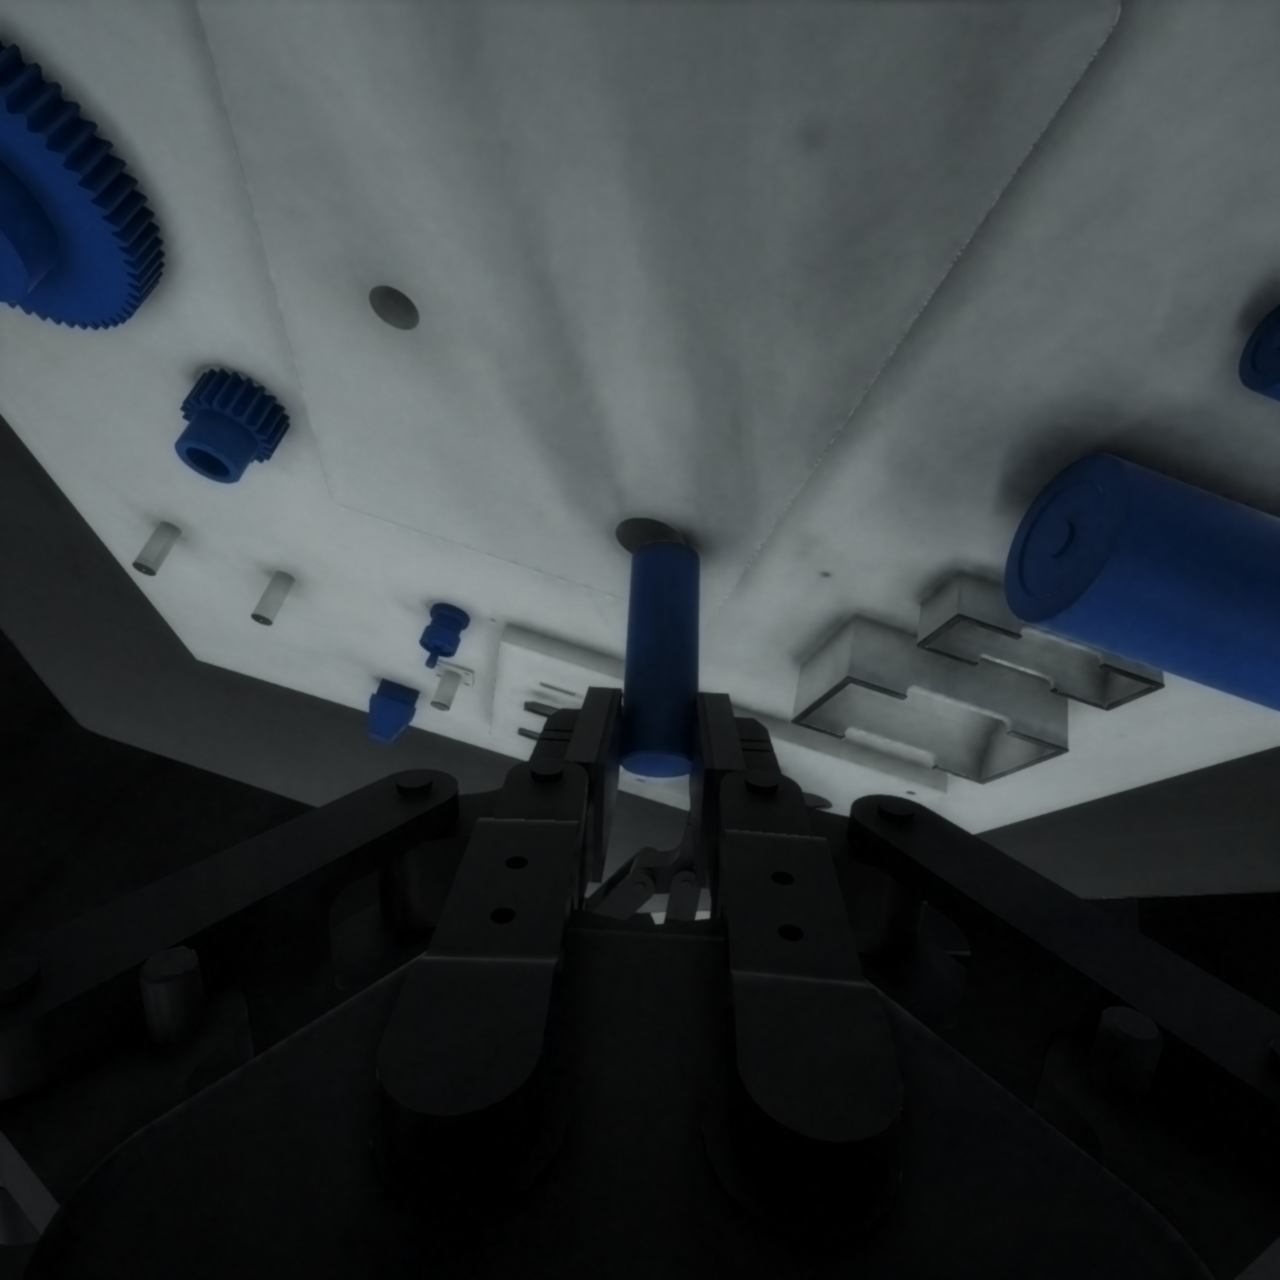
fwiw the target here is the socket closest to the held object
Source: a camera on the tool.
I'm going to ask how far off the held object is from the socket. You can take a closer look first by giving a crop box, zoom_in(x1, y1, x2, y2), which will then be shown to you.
zoom_in(450, 440, 840, 830)
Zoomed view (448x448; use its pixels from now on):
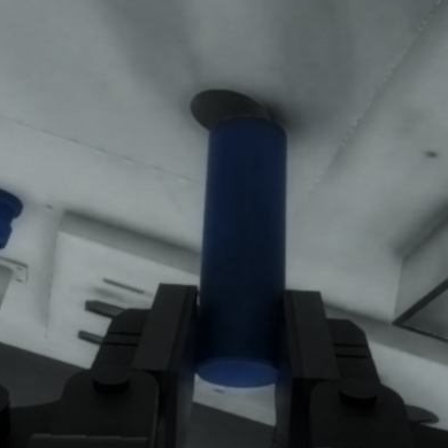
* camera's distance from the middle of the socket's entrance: 18.2 cm
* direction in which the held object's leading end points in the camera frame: [0.05, -0.88, 0.46]
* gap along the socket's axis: 4 mm
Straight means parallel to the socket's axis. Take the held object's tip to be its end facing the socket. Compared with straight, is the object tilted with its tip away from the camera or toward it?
It's tilted with its tip away from the camera.
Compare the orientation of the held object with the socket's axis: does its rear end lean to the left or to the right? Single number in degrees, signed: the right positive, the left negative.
+11
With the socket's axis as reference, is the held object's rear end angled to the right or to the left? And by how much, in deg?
11° right
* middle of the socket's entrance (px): [229, 115]
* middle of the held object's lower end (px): [247, 136]
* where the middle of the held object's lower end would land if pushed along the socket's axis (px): [252, 120]
